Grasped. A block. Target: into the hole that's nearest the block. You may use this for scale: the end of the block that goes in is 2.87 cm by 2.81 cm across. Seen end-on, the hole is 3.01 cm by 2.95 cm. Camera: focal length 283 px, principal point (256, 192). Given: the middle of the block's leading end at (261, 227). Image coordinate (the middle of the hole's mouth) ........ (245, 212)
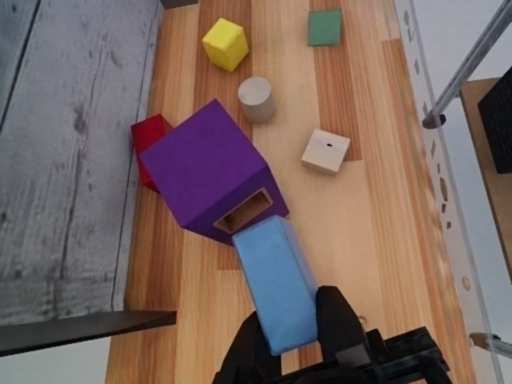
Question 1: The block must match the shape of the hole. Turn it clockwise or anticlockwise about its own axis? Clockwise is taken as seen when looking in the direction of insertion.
clockwise
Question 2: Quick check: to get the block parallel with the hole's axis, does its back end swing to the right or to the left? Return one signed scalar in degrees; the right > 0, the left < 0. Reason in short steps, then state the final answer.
Leading end at (261, 227)
50 mm back along its center line: (297, 319)
If it were straight, that would be at (318, 307)
The difference has a component of 23.4 px to the left
At about 2.02 px/mm, that's 23.4 / 2.02 = 11.6 mm
Its back end leans asin(11.6 / 50) = 13° that way, so its leading end points to the right
Final answer: +13
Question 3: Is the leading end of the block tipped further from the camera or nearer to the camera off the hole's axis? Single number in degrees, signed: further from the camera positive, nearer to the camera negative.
0
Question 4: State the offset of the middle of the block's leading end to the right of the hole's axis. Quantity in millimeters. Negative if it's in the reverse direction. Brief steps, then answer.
Leading end at (261, 227), hole at (245, 212)
Gap along the axis ≈ 12.7 mm
Pushed straight in, it lands at (249, 210)
Its miss has a component of 4.6 px to the right
Scale that way ≈ 1.74 px/mm
Offset = 4.6 / 1.74 = 2.6 mm
Final answer: +2.6
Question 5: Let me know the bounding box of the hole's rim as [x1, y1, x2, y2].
[216, 189, 270, 231]
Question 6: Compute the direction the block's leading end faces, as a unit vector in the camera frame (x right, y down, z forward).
[-0.35, -0.86, 0.36]
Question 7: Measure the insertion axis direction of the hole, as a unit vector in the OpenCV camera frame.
[-0.55, -0.75, 0.36]
